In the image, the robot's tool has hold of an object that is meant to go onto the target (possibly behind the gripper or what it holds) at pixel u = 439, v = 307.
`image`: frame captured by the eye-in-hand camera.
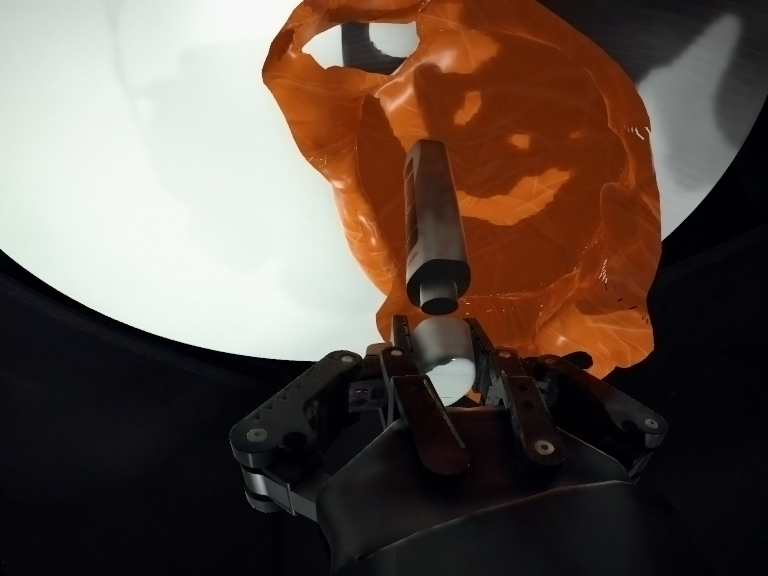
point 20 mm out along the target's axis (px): (442, 346)
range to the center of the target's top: 16.3 cm
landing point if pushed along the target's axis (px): (434, 315)
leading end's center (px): (436, 348)

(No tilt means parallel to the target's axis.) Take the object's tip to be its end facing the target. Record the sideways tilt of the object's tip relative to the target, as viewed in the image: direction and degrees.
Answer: Left, 2°

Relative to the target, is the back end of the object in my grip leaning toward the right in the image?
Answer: Yes

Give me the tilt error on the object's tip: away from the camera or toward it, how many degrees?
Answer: Away from the camera, 13°

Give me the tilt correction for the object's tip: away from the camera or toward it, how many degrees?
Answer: Toward the camera, 13°
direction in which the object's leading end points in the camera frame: [0.02, -0.70, 0.71]
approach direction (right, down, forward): [0.02, -0.85, 0.53]

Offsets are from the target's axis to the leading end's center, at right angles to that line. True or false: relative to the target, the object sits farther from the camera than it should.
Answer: True

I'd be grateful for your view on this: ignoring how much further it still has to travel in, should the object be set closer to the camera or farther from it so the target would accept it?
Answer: closer
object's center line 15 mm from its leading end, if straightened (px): (438, 378)
